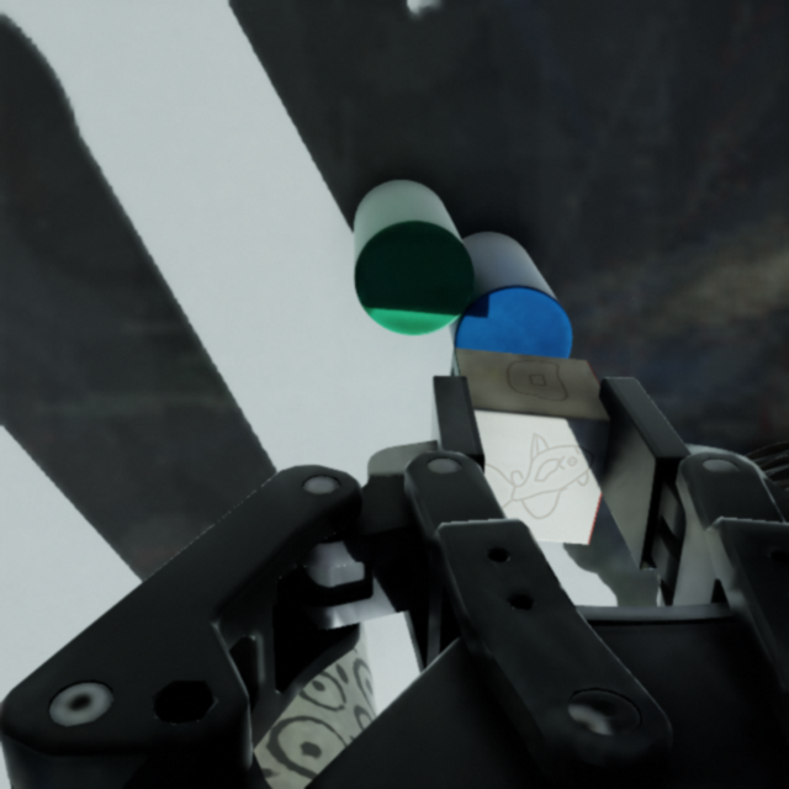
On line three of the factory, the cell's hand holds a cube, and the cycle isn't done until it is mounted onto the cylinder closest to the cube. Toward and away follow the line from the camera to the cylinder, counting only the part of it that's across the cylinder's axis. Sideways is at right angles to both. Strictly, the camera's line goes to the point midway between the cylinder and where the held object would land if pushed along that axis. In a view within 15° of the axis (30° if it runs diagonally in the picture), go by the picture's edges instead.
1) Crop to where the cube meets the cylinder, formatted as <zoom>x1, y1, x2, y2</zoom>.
<zoom>320, 200, 600, 480</zoom>
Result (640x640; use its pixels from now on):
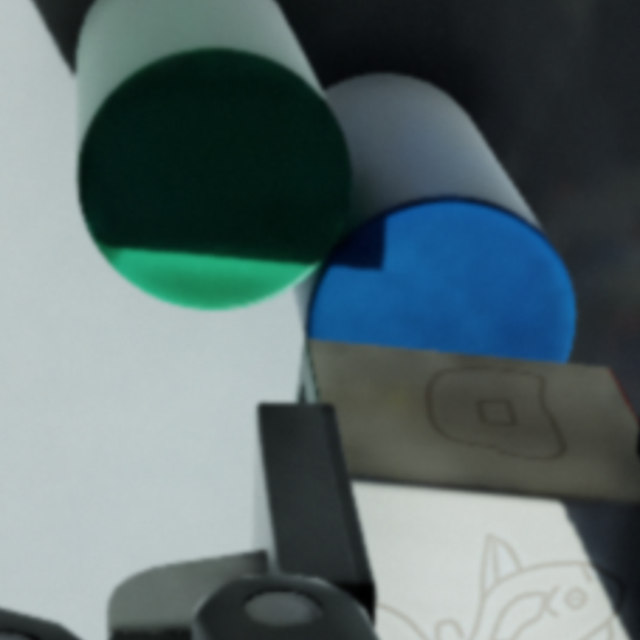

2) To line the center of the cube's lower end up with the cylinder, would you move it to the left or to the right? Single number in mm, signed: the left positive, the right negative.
-7

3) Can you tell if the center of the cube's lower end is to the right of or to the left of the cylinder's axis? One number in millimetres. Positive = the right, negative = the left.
-7

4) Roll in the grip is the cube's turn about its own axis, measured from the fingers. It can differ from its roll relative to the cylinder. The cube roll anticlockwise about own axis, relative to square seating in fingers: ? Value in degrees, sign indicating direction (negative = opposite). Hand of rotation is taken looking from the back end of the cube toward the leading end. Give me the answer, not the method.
-5

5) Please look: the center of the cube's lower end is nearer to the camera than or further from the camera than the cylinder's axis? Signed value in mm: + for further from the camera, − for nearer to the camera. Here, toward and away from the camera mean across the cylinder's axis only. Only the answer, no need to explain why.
+7

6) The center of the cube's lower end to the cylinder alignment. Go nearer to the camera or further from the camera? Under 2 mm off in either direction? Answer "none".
nearer

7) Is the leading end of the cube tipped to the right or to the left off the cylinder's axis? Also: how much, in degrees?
right, 2°

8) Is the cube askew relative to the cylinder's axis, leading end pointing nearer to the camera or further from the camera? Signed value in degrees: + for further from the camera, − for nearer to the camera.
-3
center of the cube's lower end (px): (432,484)
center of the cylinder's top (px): (441,329)
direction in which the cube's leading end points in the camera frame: [-0.02, -0.45, 0.89]
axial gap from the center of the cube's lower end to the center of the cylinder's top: 21 mm
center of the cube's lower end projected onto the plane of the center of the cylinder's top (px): (404,407)
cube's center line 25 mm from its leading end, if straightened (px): (474,599)
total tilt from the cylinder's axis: 4°
